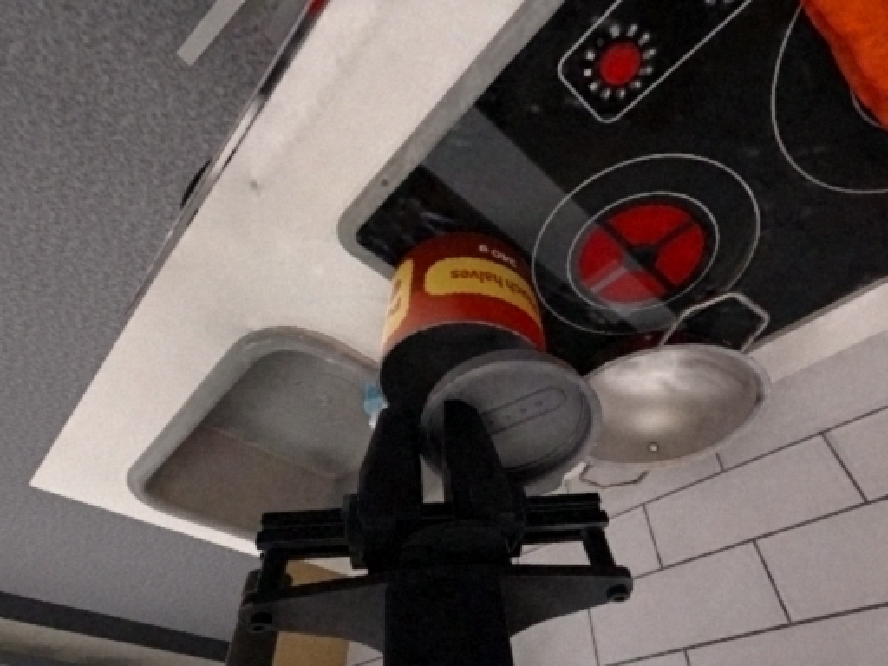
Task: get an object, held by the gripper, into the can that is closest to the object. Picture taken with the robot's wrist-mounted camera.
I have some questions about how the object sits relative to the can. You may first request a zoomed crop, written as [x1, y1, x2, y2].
[310, 200, 680, 570]
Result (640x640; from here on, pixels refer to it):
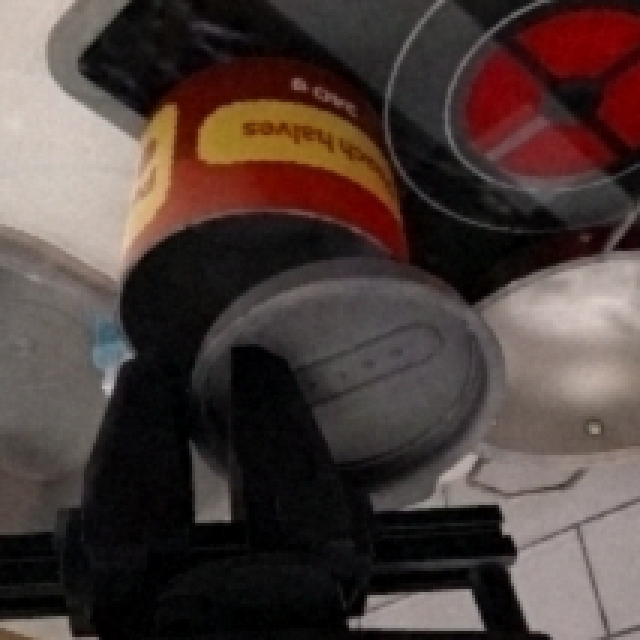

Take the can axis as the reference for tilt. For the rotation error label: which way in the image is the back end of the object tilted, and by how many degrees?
Right, 6.2°

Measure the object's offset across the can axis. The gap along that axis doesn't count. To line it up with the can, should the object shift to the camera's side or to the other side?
the camera's side

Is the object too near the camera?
No

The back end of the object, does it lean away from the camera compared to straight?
No

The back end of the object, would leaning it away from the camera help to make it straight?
Yes
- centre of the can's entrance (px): (264,318)
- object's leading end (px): (337,371)
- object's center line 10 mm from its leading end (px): (346,404)
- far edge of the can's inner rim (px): (272,401)
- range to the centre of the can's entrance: 19.0 cm
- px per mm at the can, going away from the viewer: 3.0
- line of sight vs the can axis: 49.9 deg
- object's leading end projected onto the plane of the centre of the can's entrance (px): (334,337)
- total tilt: 11.1 deg
